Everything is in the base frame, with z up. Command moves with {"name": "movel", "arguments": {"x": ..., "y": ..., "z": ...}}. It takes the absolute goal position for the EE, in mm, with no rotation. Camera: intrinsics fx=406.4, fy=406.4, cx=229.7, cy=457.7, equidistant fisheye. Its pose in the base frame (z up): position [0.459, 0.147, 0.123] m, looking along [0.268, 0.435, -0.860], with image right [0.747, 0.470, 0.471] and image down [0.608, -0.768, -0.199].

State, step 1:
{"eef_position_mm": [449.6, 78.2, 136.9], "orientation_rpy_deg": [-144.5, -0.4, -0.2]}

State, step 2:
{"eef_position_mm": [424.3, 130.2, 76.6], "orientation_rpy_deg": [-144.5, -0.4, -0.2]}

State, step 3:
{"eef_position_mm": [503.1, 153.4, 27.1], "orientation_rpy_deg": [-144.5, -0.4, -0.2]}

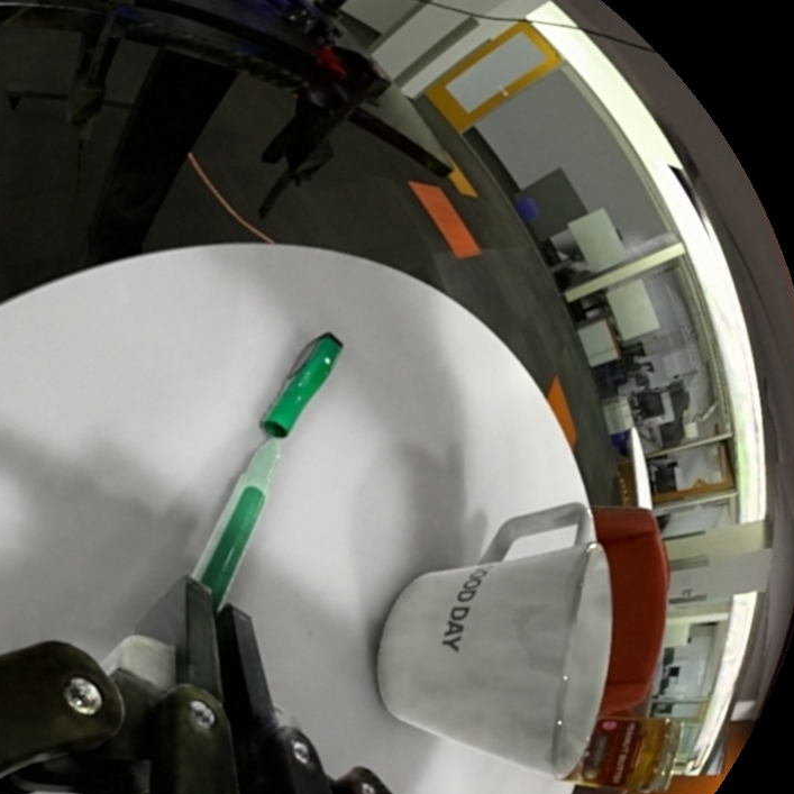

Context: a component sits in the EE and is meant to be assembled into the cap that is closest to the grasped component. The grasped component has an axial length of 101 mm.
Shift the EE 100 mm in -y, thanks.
{"name": "movel", "arguments": {"x": 503.1, "y": 53.4, "z": 27.1}}
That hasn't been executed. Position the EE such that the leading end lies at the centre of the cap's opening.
{"name": "movel", "arguments": {"x": 502.6, "y": 154.4, "z": 24.7}}
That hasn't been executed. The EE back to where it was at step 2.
{"name": "movel", "arguments": {"x": 424.3, "y": 130.2, "z": 76.6}}
